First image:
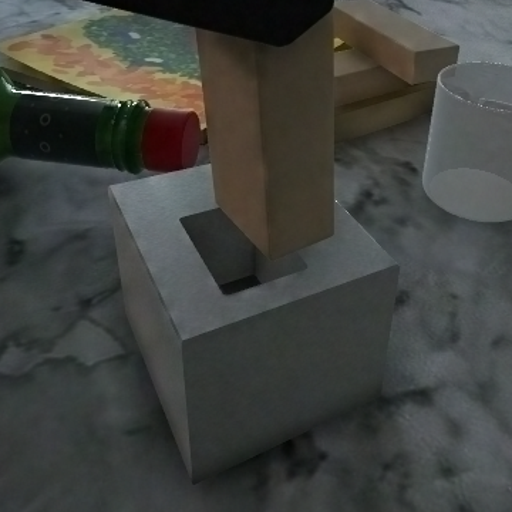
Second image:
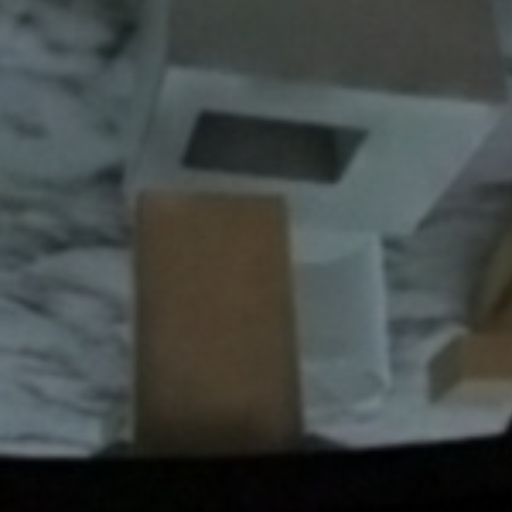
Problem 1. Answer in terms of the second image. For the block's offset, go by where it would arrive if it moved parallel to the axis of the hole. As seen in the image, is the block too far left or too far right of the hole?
Too far left
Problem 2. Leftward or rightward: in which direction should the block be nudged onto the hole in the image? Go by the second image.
Rightward
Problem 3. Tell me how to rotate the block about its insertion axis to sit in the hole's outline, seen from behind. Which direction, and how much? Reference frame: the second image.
Clockwise, 5 degrees
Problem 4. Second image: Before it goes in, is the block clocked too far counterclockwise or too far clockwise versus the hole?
counterclockwise
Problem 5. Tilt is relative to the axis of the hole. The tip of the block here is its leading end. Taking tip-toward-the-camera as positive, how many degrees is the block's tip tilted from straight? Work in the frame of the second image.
-2 degrees
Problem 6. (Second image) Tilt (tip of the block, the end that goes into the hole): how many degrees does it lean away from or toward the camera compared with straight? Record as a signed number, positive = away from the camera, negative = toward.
2°
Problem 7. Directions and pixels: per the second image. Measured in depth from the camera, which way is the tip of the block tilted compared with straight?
Away from the camera
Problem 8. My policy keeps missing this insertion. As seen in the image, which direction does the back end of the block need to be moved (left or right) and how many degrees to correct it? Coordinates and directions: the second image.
Left, 3 degrees
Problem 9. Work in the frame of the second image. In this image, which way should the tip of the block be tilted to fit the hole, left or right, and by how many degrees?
Right, 3 degrees
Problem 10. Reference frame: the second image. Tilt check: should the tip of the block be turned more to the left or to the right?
right
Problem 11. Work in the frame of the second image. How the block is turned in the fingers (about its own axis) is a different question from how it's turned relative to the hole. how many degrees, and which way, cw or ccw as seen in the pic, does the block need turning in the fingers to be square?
7° ccw
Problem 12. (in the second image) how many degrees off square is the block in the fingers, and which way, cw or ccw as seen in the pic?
7° cw
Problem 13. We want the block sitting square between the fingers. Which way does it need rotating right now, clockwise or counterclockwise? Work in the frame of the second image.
It needs rotating counterclockwise, by 7°.
